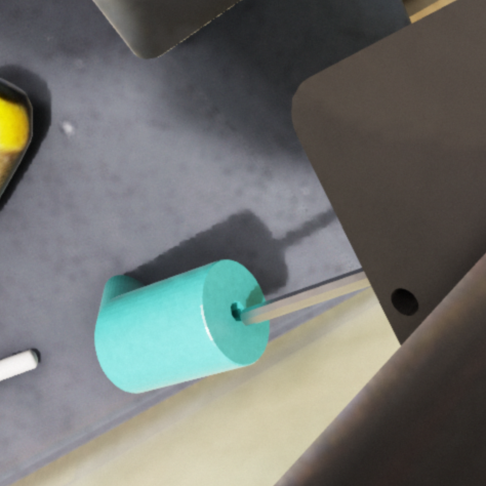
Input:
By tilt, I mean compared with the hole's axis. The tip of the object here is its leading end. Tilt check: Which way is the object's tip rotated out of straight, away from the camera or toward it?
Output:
The tip is rotated 2° toward the camera.

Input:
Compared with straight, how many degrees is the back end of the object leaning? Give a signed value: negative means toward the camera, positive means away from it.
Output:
+2°

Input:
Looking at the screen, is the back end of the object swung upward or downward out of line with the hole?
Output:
upward

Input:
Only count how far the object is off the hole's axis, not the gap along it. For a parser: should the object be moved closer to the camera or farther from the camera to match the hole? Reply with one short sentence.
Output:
It should be moved farther from the camera.

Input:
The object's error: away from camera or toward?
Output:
Toward the camera.

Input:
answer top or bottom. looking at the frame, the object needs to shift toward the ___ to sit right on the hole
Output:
top

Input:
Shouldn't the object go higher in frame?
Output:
Yes

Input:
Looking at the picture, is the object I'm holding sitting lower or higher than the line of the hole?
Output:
lower
